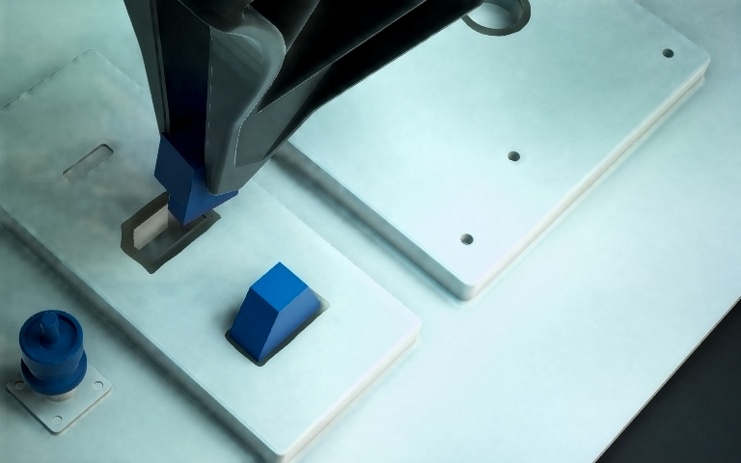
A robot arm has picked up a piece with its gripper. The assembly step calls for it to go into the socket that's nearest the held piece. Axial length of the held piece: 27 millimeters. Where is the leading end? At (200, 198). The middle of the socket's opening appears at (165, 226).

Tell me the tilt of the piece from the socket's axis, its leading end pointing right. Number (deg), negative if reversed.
-6

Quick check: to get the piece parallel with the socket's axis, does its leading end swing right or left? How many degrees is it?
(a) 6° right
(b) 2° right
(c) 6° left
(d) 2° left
a

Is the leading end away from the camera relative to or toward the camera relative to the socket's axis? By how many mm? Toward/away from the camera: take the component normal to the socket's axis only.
0.4 mm away

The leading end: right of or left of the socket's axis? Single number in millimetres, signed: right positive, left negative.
8.2

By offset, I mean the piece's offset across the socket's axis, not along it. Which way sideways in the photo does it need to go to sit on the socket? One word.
left

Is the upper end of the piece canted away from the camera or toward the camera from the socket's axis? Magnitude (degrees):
0°

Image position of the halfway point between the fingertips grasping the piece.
(202, 171)

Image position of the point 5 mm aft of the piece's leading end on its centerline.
(202, 186)

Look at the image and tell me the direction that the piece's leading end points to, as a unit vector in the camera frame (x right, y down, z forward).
[-0.22, 0.54, 0.81]

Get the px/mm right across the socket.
4.2

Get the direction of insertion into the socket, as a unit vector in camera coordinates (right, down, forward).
[-0.12, 0.55, 0.83]

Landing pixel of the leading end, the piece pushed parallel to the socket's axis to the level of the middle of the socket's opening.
(199, 226)

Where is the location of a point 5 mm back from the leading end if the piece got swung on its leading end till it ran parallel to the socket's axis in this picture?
(200, 186)

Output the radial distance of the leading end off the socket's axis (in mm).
8.2
